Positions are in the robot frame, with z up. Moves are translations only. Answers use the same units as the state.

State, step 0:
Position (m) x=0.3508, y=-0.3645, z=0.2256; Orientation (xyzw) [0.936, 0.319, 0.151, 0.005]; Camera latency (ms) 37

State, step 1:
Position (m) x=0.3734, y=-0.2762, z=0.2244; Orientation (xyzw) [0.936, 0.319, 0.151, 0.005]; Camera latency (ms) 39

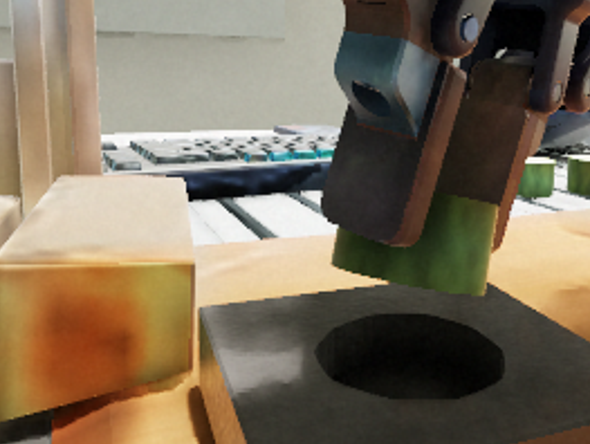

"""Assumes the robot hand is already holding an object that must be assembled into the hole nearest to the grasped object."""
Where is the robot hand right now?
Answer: x=0.3734, y=-0.2762, z=0.2244
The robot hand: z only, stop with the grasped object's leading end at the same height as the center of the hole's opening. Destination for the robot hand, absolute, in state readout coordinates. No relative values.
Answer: x=0.3734, y=-0.2762, z=0.2126
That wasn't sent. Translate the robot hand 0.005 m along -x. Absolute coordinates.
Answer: x=0.3684, y=-0.2762, z=0.2244
